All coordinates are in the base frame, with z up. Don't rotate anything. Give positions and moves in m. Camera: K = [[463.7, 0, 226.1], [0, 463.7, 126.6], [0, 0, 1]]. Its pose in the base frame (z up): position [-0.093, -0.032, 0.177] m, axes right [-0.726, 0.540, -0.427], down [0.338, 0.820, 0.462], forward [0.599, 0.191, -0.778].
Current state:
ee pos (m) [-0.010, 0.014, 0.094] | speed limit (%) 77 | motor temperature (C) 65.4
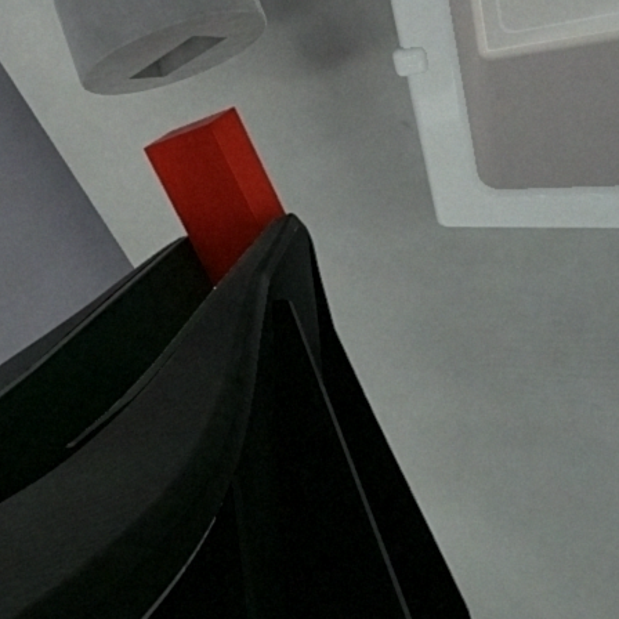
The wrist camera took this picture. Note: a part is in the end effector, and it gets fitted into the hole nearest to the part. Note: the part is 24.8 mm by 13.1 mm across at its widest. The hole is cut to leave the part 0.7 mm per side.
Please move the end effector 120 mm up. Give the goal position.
[-0.010, 0.014, 0.214]
